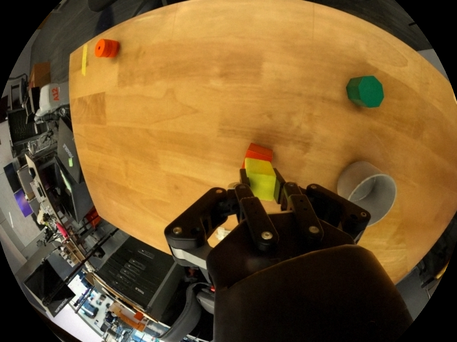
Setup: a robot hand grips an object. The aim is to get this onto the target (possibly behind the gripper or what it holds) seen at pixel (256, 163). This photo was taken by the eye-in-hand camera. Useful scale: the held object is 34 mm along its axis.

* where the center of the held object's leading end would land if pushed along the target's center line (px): [259, 162]
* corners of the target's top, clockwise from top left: [247, 149], [272, 157], [265, 177], [241, 168]
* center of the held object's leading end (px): [257, 170]
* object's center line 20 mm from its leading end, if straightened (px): [254, 179]
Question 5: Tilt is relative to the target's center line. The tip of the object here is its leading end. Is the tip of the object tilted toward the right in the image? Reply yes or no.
no
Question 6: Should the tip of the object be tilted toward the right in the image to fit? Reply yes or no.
yes
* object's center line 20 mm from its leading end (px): [259, 180]
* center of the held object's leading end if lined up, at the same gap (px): [254, 171]
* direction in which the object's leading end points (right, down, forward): [0.02, -0.47, 0.88]
